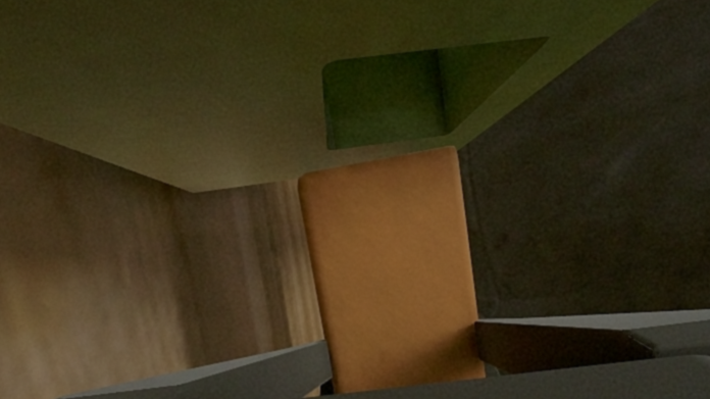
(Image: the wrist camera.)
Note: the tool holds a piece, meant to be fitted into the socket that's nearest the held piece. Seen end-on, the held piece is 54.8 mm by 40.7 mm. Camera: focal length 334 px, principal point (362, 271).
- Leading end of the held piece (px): (378, 174)
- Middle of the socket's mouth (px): (406, 110)
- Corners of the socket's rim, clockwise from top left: (320, 61), (553, 35), (448, 134), (327, 151)
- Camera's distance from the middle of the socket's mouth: 10.4 cm
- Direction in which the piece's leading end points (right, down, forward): [-0.16, -0.98, -0.12]
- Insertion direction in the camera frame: [-0.15, -0.98, -0.09]
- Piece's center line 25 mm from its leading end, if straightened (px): (389, 251)
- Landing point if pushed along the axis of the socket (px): (371, 130)
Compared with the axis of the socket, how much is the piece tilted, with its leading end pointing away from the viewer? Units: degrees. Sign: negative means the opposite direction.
-1
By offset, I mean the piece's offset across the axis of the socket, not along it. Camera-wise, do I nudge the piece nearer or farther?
nearer
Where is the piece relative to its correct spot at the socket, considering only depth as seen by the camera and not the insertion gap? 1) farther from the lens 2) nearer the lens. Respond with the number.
1
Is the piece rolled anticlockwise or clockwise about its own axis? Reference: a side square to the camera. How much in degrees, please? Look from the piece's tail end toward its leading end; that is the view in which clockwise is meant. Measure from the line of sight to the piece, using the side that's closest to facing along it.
1 deg anticlockwise
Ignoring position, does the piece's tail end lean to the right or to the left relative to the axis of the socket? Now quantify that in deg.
0 deg
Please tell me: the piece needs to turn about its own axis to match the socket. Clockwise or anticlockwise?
Clockwise
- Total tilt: 1 deg
